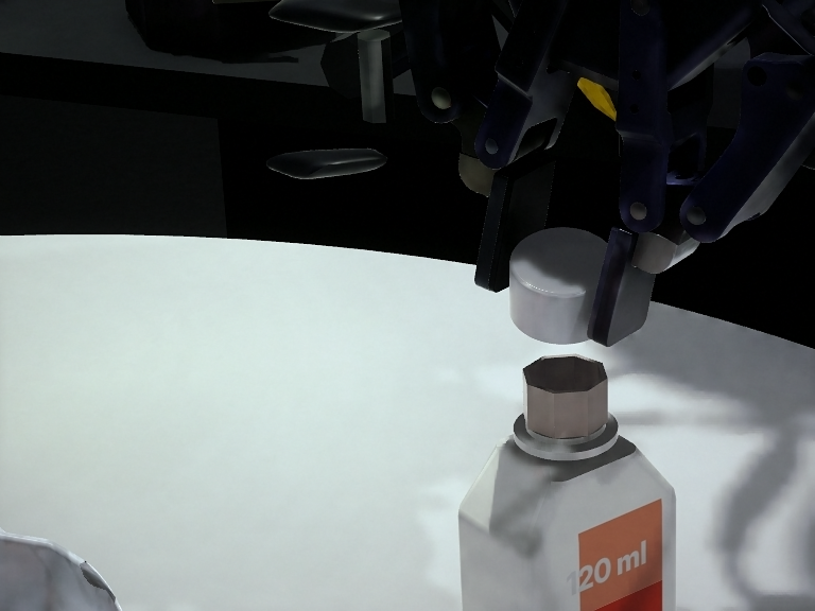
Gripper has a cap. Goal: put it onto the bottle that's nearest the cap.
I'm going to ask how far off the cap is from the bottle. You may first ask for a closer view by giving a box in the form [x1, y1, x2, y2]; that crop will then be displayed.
[460, 170, 690, 400]
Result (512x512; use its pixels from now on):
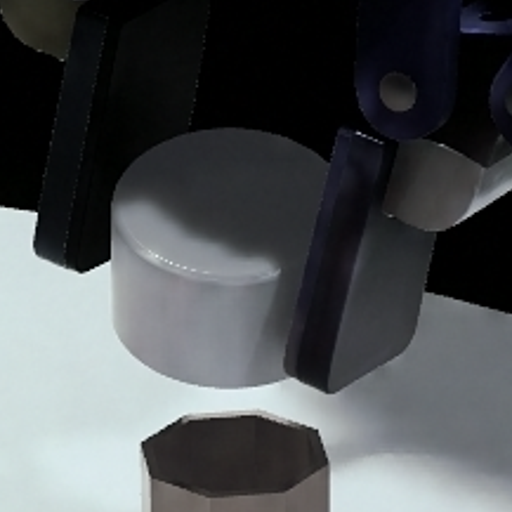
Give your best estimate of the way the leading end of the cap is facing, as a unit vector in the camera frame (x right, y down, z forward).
[0.03, 0.74, 0.67]
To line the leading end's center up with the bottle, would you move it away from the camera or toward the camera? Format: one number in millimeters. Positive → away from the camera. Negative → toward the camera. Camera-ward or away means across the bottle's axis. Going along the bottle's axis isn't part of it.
-0.5
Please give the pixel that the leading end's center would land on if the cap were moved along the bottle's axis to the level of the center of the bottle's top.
[232, 450]
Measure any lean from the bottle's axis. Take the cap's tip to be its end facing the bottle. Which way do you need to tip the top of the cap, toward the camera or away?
away
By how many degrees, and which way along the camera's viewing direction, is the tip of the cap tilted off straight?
14.9° away from the camera
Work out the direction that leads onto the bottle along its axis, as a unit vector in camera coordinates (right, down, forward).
[0.04, 0.89, 0.45]
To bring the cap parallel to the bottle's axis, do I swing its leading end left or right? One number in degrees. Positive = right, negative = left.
1.1
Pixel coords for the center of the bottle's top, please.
[233, 452]
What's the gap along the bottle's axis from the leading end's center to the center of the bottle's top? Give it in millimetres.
20.6 mm
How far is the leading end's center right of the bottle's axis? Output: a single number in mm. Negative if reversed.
-0.2
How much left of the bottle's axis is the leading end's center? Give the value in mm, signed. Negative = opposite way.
0.2
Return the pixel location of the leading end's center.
[229, 307]
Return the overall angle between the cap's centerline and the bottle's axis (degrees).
14.9°
